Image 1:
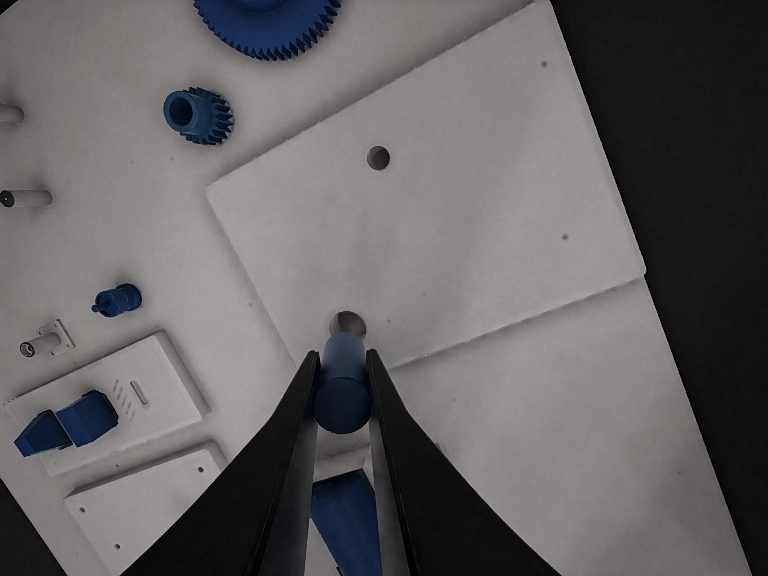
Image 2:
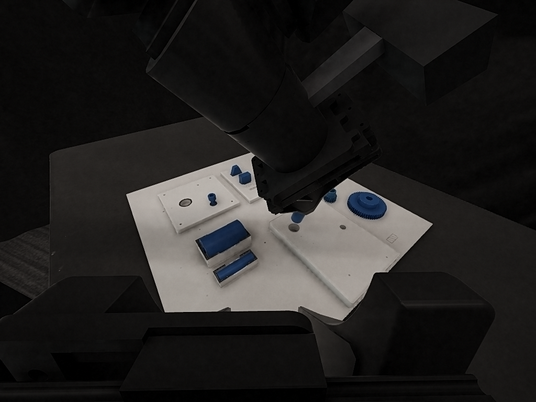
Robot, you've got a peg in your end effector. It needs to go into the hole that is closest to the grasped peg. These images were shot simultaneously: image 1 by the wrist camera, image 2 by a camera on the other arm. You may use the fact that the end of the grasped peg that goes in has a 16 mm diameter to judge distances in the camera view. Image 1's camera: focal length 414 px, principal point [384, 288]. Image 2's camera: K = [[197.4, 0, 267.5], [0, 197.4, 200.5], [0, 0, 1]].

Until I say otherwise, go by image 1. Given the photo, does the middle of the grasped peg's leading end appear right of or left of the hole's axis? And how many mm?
Right, 5.1 mm
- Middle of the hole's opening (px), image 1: [347, 329]
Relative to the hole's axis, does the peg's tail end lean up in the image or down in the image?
Up
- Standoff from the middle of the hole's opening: 24.4 mm
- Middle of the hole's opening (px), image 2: [294, 227]
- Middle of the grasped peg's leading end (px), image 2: [296, 218]
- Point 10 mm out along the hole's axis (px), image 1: [341, 337]
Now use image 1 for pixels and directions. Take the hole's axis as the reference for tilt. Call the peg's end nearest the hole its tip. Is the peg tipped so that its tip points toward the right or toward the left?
Its tip points toward the left.
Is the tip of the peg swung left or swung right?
It's swung left.
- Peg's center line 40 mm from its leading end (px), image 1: [343, 392]
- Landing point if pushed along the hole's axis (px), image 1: [358, 330]
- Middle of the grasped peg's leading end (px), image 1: [344, 352]
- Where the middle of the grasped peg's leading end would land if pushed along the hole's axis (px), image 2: [294, 230]
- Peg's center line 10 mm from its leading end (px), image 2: [298, 214]
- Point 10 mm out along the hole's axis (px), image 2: [294, 222]
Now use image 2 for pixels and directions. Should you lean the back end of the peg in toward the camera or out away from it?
away
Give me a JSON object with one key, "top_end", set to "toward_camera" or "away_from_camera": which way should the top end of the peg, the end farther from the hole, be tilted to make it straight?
{"top_end": "away_from_camera"}
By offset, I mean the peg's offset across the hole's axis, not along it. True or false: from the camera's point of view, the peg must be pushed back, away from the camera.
True
